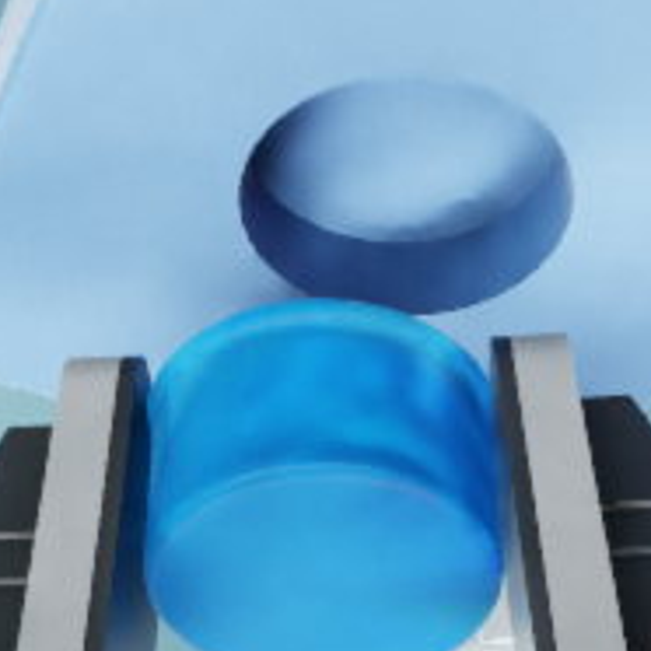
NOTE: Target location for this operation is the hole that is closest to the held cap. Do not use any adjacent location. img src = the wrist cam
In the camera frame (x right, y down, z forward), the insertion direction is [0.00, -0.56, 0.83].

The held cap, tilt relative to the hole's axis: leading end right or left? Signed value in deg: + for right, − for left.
-1
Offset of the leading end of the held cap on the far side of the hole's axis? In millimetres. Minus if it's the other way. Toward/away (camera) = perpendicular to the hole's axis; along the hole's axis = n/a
+6.5
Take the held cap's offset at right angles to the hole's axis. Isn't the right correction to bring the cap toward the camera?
Yes
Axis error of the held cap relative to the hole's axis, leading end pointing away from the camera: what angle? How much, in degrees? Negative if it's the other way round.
+1
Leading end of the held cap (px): x=322, y=417
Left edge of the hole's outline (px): x=237, y=208
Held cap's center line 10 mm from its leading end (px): x=323, y=510
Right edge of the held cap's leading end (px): x=499, y=410
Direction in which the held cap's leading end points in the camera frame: [-0.01, -0.54, 0.84]
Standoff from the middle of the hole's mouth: 20.8 mm
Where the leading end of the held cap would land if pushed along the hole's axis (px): x=320, y=250
